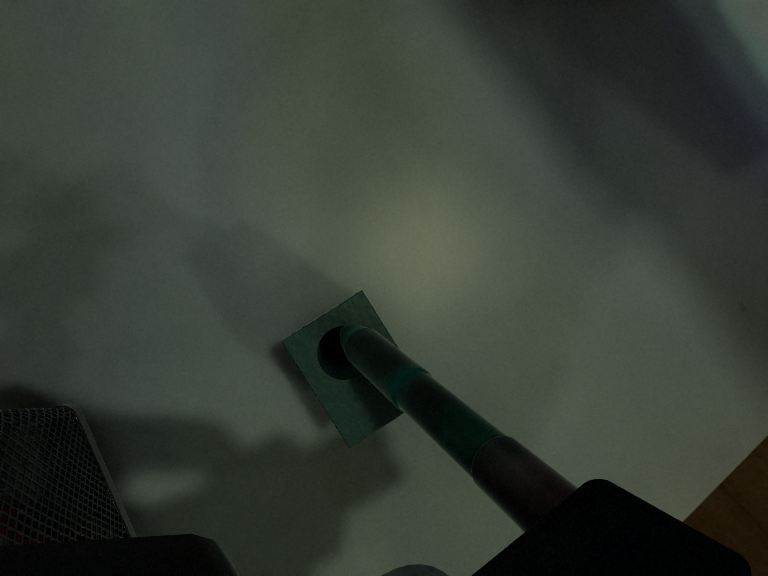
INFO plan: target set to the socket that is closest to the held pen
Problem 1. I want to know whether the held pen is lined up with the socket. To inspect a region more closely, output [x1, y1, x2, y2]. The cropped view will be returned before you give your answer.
[250, 230, 430, 410]
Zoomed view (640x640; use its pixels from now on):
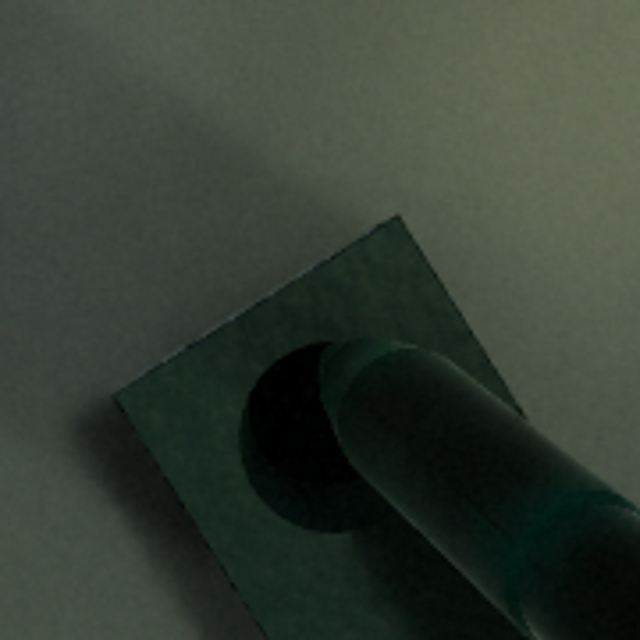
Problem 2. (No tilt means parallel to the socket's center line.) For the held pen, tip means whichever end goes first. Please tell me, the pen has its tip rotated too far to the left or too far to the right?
Too far to the left.
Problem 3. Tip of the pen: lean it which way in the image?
Right
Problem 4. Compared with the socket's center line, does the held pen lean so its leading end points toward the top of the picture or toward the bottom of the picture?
up
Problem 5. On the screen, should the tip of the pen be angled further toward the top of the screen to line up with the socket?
No
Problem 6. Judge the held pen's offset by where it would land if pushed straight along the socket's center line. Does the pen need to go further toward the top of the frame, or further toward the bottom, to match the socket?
Further toward the bottom
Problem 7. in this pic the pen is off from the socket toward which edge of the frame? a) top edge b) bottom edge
a
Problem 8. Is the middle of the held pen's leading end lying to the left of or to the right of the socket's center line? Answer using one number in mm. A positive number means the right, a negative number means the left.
0.2
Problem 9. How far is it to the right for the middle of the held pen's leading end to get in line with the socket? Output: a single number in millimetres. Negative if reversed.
-0.2
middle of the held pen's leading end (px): [338, 358]
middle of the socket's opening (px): [334, 437]
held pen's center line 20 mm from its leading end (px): [439, 446]
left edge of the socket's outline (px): [238, 437]
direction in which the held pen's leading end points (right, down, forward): [-0.40, -0.24, 0.89]
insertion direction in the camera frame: [-0.08, 0.03, 1.00]
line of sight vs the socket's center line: 4°
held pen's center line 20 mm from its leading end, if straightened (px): [344, 371]
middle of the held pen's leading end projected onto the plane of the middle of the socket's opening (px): [337, 357]
